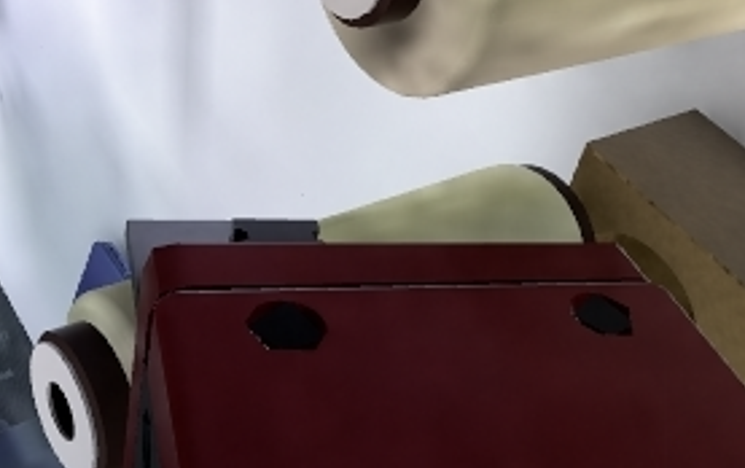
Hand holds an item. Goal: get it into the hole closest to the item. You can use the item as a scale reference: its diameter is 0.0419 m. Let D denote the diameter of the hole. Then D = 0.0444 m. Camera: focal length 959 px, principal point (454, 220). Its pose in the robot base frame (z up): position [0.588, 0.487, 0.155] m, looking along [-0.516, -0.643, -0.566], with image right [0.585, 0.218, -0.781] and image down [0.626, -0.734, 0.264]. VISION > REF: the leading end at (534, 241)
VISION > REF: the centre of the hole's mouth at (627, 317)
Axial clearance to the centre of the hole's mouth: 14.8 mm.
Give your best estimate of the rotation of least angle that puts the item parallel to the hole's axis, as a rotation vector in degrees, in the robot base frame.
[6, -4, 0]
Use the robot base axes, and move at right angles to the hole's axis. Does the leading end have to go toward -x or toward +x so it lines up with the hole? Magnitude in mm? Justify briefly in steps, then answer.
Move toward the bottom of the picture ≈ 26.4 mm, along [0.85, -0.52, 0.00]
Move away from the viewer ≈ -3.5 mm, along [-0.52, -0.85, 0.00]
x: 26.4 × 0.85 + -3.5 × -0.52 = 24.3 mm
=> 24.3 mm +x
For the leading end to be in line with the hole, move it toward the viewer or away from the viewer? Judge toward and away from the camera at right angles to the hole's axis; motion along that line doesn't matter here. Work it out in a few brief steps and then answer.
Leading end at (534, 241), hole at (627, 317)
Gap along the axis ≈ 14.8 mm
Pushed straight in, it lands at (577, 225)
Its miss has a component of 9.1 px away from the viewer
Scale that way ≈ 2.61 px/mm
Offset = 9.1 / 2.61 = 3.5 mm
=> toward
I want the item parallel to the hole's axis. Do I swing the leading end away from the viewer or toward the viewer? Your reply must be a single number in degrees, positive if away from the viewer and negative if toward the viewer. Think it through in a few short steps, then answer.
Leading end at (534, 241)
50 mm back along its center line: (381, 296)
If it were straight, that would be at (368, 303)
The difference has a component of 13.5 px toward the viewer
At about 2.22 px/mm, that's 13.5 / 2.22 = 6.1 mm
Its back end leans asin(6.1 / 50) = 7° that way, so its leading end points away from the viewer
=> -7
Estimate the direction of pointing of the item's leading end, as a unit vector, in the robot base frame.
[-0.06, -0.10, -0.99]
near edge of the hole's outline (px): (687, 296)
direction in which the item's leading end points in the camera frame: [0.72, -0.22, 0.66]
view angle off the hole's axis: 48°
